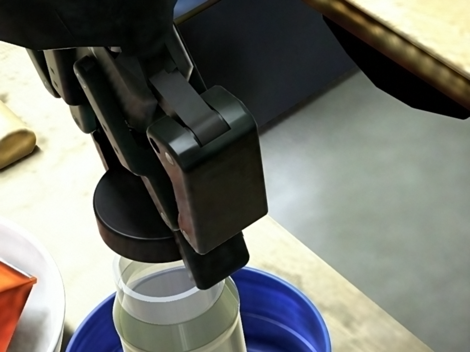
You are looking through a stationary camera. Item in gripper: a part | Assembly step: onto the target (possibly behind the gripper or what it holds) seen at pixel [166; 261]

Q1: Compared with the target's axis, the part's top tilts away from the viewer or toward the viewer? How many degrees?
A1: 0.7° away
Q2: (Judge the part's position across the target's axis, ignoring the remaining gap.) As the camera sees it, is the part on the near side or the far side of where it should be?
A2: the near side
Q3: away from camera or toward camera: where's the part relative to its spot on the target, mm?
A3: toward camera, 1.2 mm
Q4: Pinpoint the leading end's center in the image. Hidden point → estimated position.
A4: (166, 213)
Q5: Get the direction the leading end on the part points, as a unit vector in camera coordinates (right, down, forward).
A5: [0.13, 0.73, 0.67]
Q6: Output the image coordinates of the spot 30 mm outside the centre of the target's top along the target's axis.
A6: (153, 203)
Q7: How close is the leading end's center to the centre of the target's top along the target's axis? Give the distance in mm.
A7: 24.8 mm
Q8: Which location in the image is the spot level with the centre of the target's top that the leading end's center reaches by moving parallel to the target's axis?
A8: (177, 261)
